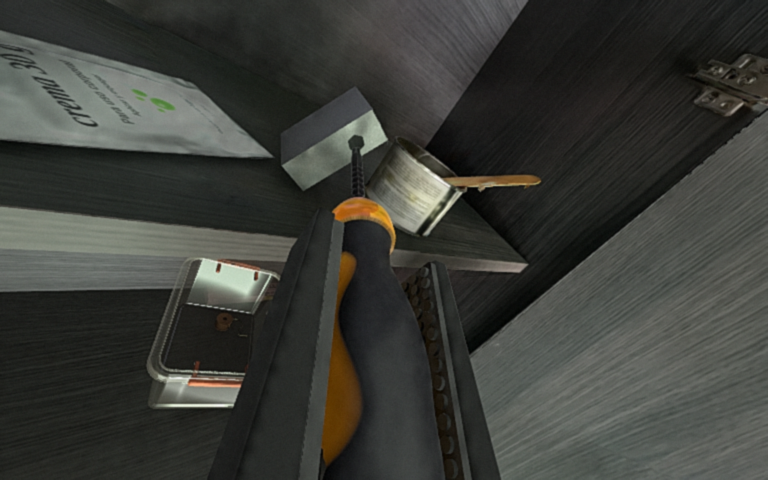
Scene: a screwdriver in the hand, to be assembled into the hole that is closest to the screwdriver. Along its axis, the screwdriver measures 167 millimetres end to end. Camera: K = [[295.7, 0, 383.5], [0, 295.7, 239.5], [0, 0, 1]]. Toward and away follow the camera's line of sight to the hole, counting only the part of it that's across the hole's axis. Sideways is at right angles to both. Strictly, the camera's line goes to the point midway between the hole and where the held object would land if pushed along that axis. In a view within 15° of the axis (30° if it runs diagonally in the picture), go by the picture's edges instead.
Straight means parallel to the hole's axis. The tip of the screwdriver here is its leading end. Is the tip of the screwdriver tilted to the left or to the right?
The tip is tilted to the right.
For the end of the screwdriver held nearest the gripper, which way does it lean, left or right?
left
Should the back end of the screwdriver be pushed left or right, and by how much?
Right, 10°
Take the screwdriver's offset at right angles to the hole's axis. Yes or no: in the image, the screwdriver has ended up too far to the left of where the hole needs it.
Yes
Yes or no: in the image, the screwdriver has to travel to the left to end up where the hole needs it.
No
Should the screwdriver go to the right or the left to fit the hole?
It should go to the right.
